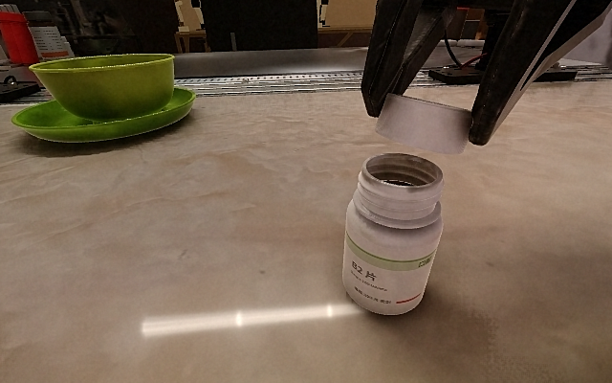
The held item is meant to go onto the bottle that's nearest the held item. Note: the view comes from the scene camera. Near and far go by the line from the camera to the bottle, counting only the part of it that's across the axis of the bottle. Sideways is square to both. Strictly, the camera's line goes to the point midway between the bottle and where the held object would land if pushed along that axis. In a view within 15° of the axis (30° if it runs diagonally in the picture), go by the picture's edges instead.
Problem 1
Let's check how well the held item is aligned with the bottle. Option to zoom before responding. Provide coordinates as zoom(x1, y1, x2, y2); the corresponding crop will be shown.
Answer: zoom(350, 70, 510, 230)
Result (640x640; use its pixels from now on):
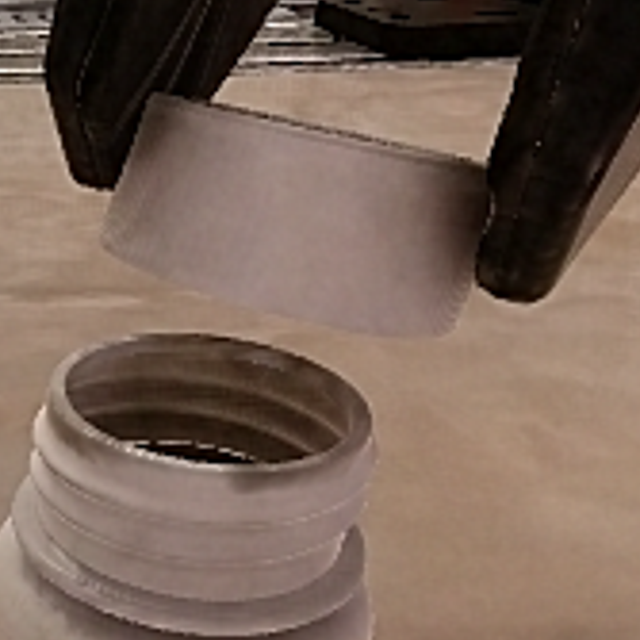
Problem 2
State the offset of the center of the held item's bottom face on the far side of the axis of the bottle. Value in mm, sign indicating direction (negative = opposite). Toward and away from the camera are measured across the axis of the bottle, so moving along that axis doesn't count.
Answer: 11
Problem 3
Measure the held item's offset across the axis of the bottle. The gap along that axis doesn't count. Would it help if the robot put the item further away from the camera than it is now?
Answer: No
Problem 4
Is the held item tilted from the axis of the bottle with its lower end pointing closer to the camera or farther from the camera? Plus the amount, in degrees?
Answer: Closer, 12°
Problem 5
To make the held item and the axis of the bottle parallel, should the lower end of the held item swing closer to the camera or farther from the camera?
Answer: Farther
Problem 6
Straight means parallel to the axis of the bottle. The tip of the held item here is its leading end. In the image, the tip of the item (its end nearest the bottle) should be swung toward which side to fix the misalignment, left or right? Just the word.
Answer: right
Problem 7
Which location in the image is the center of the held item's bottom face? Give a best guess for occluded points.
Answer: (267, 282)
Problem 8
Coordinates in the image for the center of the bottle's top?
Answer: (205, 393)
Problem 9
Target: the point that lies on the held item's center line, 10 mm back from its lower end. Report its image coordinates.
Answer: (316, 148)
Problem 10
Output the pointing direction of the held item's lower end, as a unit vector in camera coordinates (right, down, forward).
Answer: [-0.19, 0.90, 0.40]
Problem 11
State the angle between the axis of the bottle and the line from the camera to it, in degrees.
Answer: 64°
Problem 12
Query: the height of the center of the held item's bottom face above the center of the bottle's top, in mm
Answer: 5 mm
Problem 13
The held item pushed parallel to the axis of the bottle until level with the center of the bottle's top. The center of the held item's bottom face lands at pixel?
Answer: (256, 339)
